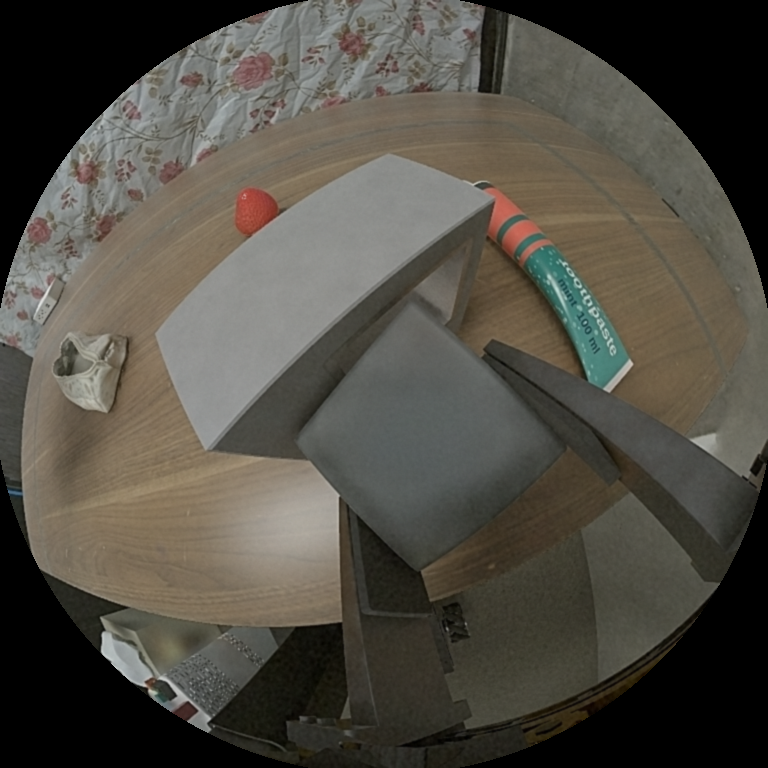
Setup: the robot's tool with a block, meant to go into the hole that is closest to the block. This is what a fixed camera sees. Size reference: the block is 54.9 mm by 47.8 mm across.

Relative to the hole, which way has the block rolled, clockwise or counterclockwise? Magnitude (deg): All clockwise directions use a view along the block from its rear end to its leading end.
counterclockwise, 20°
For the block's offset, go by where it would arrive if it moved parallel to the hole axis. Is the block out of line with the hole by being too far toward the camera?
Yes
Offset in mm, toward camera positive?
3 mm
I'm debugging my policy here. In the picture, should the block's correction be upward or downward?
Upward
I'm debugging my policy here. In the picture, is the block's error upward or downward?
Downward
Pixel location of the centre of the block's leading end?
[375, 378]
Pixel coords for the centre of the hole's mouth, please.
[410, 332]
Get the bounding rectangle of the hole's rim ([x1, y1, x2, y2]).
[334, 244, 467, 402]
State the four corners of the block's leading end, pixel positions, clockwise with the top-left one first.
[410, 297], [436, 333], [355, 423], [291, 440]
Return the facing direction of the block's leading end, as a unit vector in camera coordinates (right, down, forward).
[-0.69, -0.68, 0.25]
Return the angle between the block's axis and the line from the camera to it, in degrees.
73°
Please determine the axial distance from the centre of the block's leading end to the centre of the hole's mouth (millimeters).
3 mm
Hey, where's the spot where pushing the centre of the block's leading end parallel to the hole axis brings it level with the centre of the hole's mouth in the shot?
[370, 373]
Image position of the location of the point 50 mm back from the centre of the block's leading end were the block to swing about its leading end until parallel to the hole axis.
[479, 477]
